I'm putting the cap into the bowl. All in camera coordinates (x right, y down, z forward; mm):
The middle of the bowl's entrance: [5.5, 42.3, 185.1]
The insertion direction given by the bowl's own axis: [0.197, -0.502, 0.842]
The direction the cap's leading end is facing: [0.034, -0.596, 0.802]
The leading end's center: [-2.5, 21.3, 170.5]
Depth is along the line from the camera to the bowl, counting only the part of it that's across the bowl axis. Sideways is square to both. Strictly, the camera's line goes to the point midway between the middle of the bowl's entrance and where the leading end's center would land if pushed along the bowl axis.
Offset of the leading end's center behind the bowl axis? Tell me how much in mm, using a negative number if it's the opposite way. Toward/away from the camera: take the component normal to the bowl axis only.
-23.4

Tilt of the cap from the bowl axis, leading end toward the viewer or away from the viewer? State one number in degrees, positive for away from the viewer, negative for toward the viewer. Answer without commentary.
-4

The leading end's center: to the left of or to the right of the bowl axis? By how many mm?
12.6 mm left

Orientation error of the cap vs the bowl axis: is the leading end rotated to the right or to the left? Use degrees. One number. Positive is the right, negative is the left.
-10
